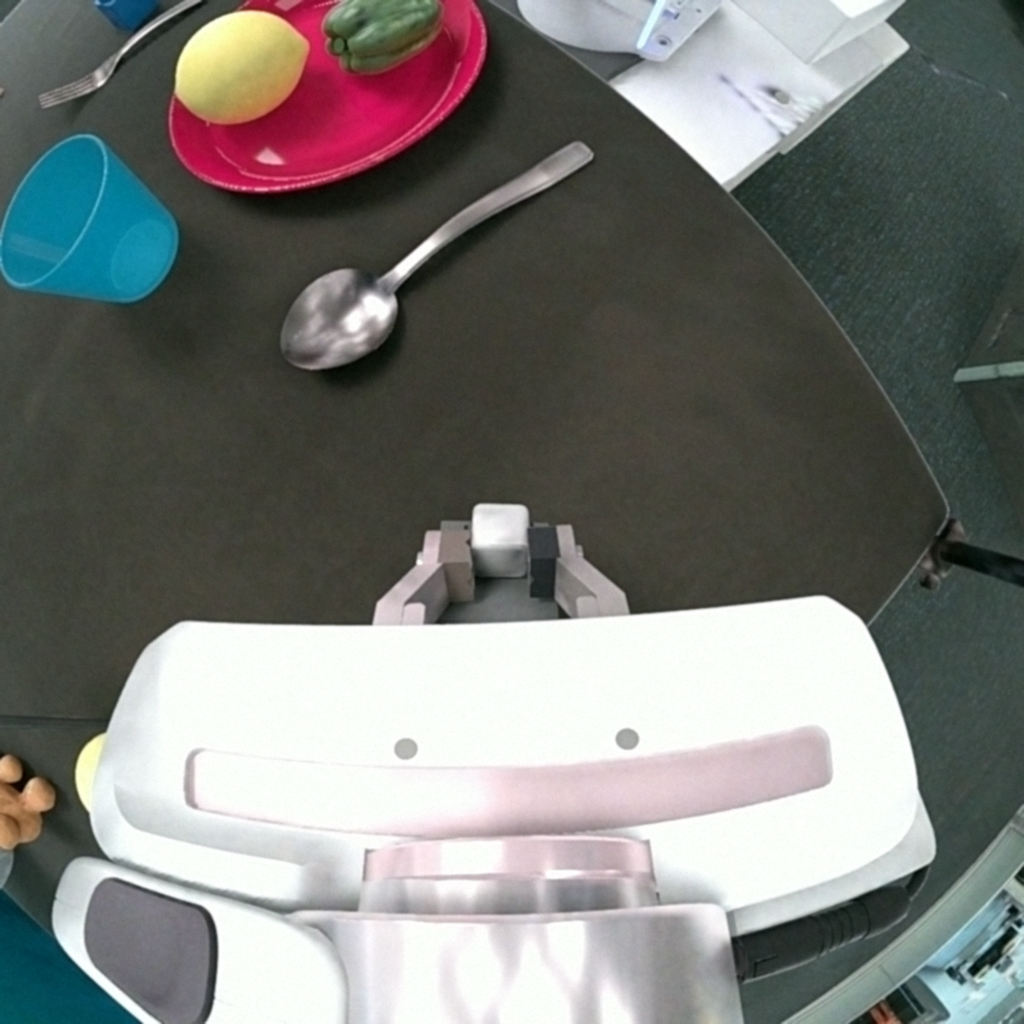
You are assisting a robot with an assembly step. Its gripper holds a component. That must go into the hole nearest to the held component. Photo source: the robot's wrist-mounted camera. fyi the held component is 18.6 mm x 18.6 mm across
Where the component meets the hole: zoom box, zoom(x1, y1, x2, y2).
zoom(410, 480, 560, 630)
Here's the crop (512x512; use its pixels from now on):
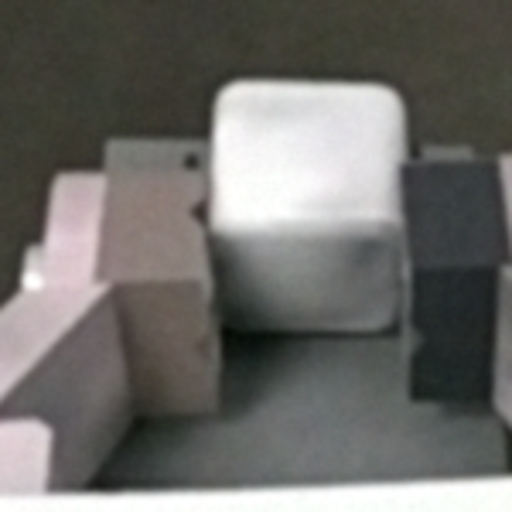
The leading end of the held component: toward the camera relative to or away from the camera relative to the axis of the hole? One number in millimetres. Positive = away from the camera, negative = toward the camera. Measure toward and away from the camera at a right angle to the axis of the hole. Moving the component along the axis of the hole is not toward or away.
-4.4
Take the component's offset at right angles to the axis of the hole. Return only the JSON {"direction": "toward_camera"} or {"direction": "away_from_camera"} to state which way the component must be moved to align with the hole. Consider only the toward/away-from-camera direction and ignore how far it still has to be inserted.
{"direction": "away_from_camera"}
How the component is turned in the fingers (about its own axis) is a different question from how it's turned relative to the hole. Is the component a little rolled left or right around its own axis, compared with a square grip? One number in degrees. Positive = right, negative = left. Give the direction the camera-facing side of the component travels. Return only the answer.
-1.4
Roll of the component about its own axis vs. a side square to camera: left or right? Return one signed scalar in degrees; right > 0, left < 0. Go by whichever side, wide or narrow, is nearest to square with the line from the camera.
2.4
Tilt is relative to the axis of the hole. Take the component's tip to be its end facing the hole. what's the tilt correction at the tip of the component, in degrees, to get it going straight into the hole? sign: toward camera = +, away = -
+9.7°
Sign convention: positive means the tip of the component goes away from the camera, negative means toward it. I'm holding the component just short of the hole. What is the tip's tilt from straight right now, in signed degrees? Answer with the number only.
9.7
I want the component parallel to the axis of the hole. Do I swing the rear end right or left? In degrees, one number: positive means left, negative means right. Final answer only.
0.6
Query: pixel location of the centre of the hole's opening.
(321, 257)
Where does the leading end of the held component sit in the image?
(304, 263)
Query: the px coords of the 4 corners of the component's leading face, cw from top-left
(220, 192), (388, 196), (393, 338), (214, 334)
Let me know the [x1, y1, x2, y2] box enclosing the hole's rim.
[206, 181, 439, 338]
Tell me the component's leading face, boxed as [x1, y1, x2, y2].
[214, 192, 393, 338]
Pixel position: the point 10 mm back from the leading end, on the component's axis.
(307, 203)
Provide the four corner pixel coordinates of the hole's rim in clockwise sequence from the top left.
(213, 181), (425, 185), (439, 338), (206, 335)
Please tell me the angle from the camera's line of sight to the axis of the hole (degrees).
46.5 degrees
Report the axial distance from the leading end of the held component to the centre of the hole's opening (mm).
3.2 mm
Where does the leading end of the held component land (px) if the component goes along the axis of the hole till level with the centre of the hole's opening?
(303, 285)
